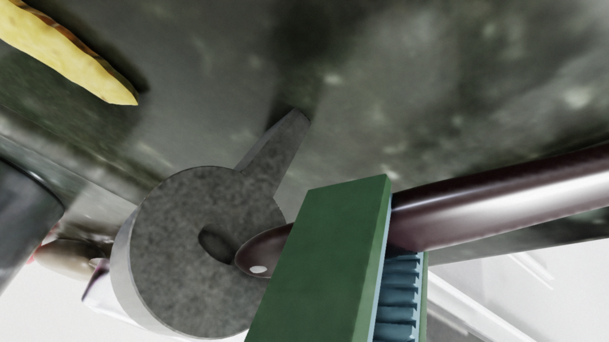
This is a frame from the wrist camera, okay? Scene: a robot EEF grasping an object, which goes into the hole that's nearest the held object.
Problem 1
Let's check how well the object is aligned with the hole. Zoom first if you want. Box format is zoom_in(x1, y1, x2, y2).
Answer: zoom_in(180, 190, 320, 330)
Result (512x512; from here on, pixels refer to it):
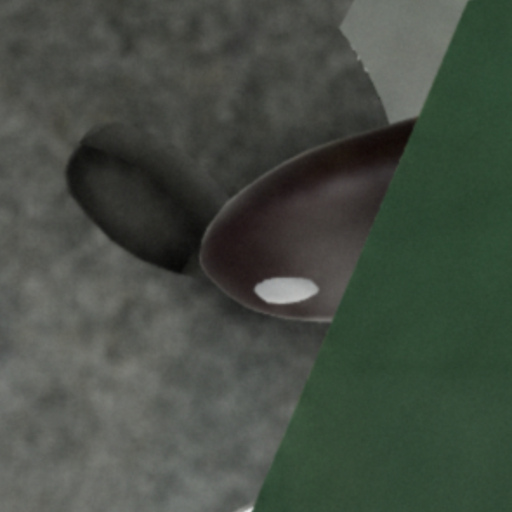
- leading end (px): (222, 269)
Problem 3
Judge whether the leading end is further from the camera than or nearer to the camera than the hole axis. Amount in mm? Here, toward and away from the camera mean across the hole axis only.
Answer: further, 2 mm
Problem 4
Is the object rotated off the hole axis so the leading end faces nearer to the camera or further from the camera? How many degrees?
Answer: nearer, 19°
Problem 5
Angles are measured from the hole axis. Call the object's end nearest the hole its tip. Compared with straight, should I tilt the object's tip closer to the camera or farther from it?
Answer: Farther from the camera.
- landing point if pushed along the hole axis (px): (201, 275)
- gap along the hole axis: 5 mm
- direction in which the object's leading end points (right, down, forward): [-0.82, 0.32, 0.48]
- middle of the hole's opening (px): (155, 199)
